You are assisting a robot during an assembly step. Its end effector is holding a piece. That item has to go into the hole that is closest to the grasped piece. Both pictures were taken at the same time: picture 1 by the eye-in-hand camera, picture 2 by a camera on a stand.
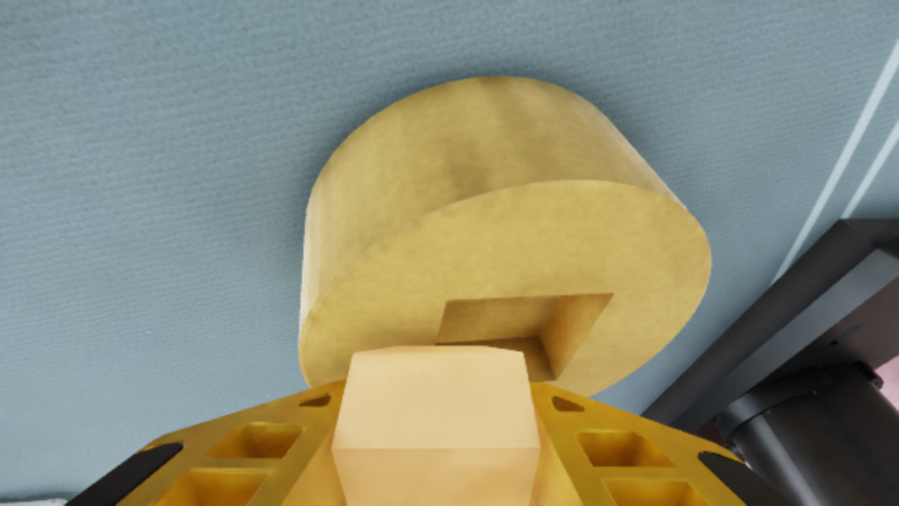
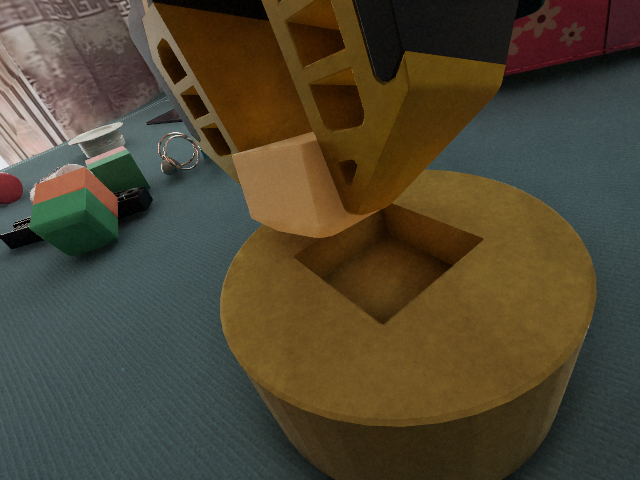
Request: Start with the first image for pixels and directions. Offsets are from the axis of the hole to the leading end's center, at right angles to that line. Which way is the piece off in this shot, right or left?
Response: It's off to the left.

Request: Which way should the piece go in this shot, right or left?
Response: It should go right.

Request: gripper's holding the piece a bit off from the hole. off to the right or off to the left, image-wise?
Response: to the left

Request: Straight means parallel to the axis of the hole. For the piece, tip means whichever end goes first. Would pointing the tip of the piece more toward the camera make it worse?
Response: No

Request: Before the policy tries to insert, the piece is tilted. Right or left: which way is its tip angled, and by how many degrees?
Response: Right, 8 degrees

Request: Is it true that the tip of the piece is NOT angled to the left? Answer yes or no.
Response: yes

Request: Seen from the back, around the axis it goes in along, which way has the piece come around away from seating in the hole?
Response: Counterclockwise

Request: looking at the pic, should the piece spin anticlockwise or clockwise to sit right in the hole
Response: clockwise
